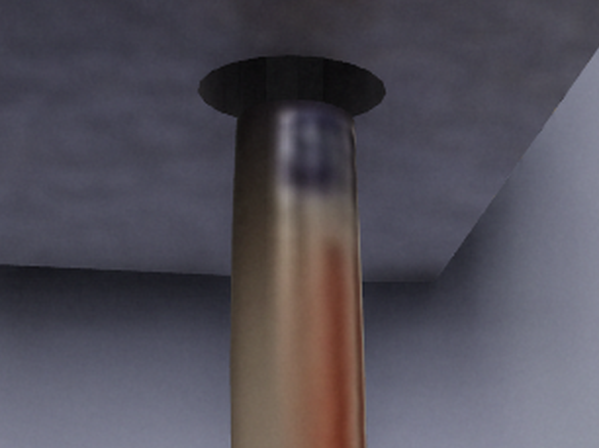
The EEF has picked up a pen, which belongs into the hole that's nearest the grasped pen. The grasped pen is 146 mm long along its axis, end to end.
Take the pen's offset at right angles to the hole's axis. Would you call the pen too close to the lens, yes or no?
Yes
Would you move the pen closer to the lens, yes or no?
No
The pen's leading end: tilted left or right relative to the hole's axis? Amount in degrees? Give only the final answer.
1° left
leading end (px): [295, 121]
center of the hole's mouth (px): [292, 92]
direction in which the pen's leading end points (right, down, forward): [-0.02, -0.99, 0.15]
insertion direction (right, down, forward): [0.00, -0.99, 0.13]
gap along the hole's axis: 3 mm
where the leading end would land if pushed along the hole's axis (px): [295, 82]
